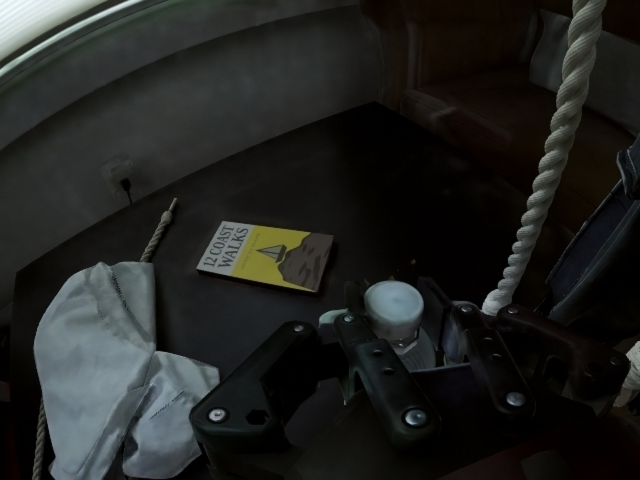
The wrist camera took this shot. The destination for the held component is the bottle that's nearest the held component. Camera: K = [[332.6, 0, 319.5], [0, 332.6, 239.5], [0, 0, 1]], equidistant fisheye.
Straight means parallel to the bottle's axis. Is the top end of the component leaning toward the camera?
No
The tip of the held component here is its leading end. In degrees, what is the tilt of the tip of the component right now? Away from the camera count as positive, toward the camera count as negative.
-13°
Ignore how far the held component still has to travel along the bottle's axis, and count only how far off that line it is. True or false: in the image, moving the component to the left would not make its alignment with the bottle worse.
False
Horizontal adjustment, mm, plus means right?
4.0 mm
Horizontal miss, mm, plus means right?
-4.0 mm
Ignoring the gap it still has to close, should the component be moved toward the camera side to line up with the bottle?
Yes
